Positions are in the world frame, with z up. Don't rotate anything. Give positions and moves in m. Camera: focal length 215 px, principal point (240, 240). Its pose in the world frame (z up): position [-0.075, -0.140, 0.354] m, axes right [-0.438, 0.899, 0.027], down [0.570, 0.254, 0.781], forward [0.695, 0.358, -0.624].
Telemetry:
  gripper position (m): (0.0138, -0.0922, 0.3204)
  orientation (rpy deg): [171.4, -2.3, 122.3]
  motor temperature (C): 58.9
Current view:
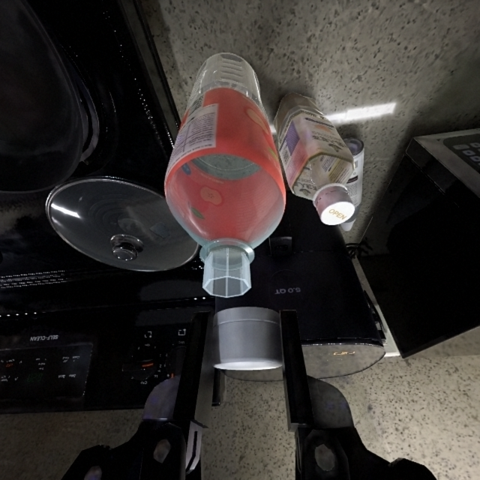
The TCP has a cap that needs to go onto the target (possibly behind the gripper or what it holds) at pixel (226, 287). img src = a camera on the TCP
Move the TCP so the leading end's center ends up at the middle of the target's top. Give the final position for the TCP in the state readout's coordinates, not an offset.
(0.0215, -0.0993, 0.3031)

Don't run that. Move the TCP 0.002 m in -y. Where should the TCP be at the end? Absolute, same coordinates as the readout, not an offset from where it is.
(0.0138, -0.0942, 0.3204)
